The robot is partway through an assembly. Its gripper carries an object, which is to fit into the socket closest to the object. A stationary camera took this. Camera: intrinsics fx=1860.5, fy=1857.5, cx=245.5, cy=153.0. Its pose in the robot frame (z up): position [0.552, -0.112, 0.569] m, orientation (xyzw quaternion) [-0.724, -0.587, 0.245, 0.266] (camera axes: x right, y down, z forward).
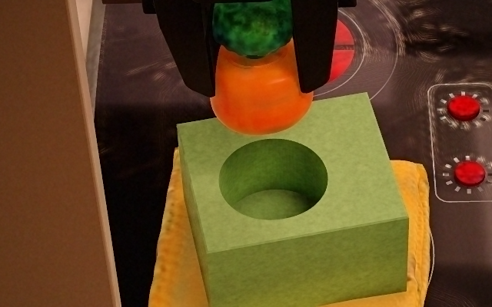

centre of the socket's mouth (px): [273, 178]
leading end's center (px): [263, 109]
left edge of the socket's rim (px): [218, 181]
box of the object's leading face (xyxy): [217, 81, 310, 137]
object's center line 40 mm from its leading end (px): [252, 15]
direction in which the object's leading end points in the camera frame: [0.10, 0.79, 0.60]
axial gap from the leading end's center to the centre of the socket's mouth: 0.030 m
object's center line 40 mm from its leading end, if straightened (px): [259, 28]
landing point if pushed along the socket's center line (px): [266, 165]

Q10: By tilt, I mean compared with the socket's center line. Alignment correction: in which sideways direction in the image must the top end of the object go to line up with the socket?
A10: Right

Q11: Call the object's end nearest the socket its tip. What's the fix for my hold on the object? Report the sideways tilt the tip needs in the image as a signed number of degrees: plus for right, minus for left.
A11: -3°

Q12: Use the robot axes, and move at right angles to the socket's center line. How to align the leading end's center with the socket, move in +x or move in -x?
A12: +x

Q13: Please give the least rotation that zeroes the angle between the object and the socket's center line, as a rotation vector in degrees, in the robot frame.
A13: [-1, 11, 0]

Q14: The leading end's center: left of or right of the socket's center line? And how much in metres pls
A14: left, 0.002 m

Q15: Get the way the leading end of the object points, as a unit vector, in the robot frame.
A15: [0.19, 0.02, -0.98]

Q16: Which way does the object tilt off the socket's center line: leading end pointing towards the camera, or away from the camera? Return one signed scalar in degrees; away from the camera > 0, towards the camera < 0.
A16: -10

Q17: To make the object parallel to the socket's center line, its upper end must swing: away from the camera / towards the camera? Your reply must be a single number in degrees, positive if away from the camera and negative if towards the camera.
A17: -10

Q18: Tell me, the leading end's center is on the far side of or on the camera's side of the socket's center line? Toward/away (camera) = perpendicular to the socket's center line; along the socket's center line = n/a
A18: far side
